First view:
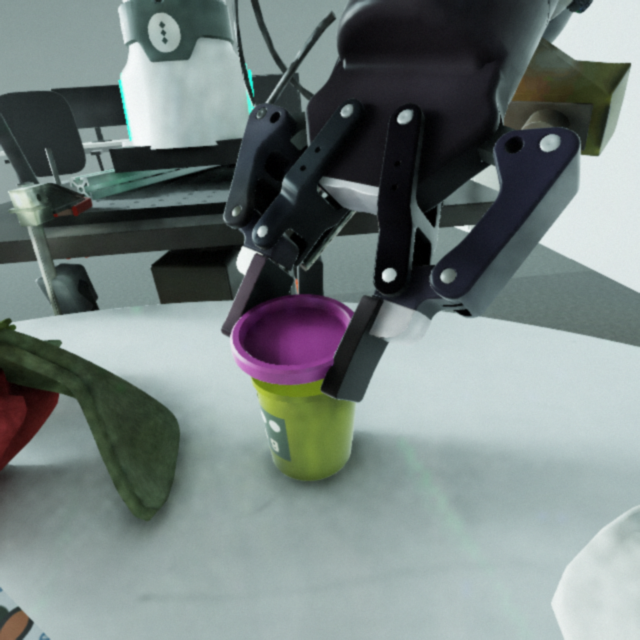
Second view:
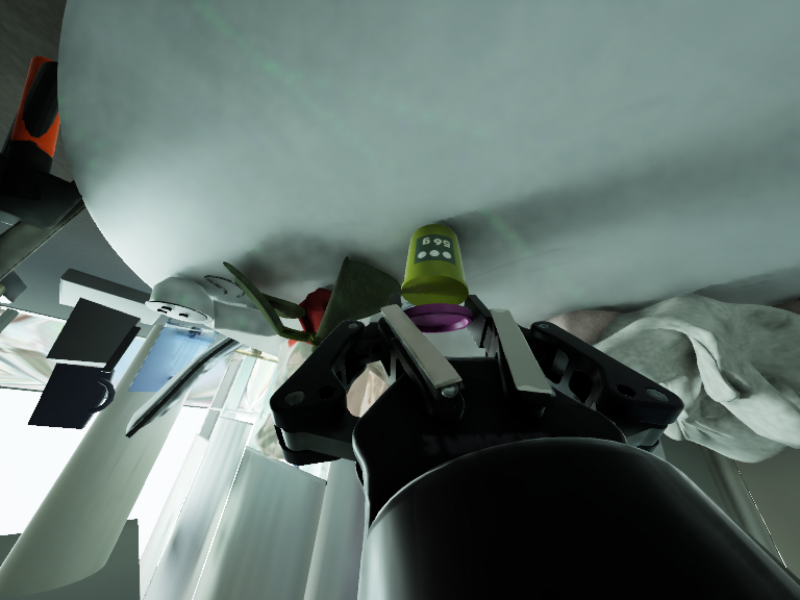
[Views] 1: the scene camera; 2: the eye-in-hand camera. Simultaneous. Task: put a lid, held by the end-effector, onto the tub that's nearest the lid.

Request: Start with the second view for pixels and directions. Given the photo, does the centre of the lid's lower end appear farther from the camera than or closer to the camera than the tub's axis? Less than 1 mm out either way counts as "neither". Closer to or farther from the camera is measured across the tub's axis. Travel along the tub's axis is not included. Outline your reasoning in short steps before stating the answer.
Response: The second view: leading end at (434, 315), tub at (434, 294)
The first view: leading end at (296, 340), tub at (305, 363)
Let g be the gap along the axis, d the offset away from the second view's camera, and s the offset to the right in the second view
s ≈ 0.9 mm
In the second view it looks 14.9 mm out along the axis: 0.86 g + 0.5 d = 14.9
In the first view it looks 9.1 mm out along the axis: 0.85 g - 0.42 d - 0.31 s = 9.1
Solving: g = 13.9 mm, d = 5.8 mm
Final answer: farther

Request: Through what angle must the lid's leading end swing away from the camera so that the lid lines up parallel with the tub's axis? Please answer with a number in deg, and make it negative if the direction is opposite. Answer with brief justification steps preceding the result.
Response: If it were straight, the lid would be seen about 65° from end-on
It's seen about 73° from end-on
Its tail end leans 73 - 65 = 8° farther from the camera, so its leading end points closer to the camera
Final answer: 8
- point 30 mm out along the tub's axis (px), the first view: (299, 296)
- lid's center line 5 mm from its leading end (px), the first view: (295, 330)
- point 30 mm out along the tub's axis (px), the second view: (432, 334)
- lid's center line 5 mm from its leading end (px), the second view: (435, 322)
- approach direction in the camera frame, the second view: [0.10, -0.88, 0.47]
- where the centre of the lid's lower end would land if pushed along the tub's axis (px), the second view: (435, 298)
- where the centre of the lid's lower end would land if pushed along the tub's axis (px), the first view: (299, 370)

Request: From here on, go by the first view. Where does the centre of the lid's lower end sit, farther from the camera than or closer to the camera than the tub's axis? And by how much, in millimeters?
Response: 5.2 mm closer

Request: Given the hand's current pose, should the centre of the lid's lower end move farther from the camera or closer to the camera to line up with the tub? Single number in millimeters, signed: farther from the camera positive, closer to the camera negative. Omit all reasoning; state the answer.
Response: 5.2
